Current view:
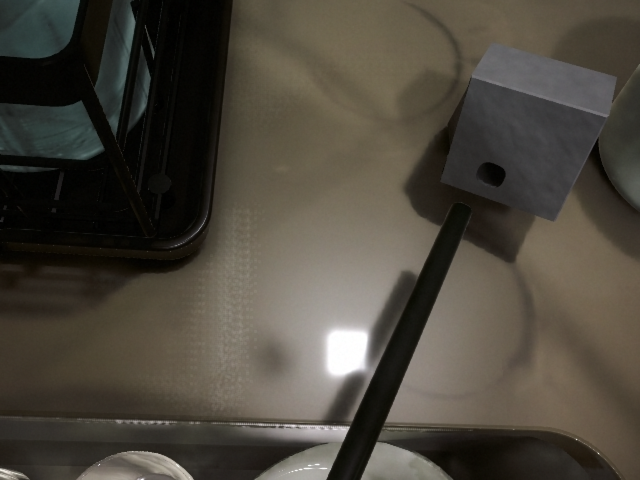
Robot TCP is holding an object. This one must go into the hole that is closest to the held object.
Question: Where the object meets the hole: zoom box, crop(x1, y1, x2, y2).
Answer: crop(390, 110, 550, 270)
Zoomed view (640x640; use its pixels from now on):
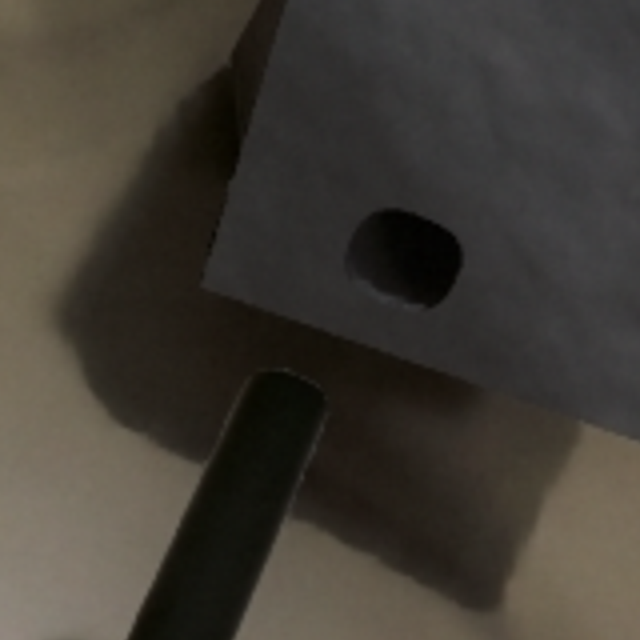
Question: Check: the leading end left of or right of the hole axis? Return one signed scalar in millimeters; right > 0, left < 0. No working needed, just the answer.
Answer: -4
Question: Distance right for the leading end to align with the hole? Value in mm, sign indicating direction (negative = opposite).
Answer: 4
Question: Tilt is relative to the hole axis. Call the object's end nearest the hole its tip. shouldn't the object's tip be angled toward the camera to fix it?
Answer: no
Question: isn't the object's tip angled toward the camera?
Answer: yes
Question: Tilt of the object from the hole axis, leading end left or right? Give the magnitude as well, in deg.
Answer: left, 1 degree
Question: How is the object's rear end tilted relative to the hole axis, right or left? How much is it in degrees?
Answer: right, 1 degree
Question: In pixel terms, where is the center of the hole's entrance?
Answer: (402, 260)
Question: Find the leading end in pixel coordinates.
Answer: (286, 398)
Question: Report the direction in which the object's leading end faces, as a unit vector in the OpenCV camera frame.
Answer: [0.42, -0.64, 0.64]
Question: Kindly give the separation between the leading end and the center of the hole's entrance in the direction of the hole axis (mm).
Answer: 26 mm
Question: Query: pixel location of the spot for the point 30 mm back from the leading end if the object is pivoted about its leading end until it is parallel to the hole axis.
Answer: (182, 615)
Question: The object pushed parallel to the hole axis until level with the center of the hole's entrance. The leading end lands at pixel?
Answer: (361, 242)
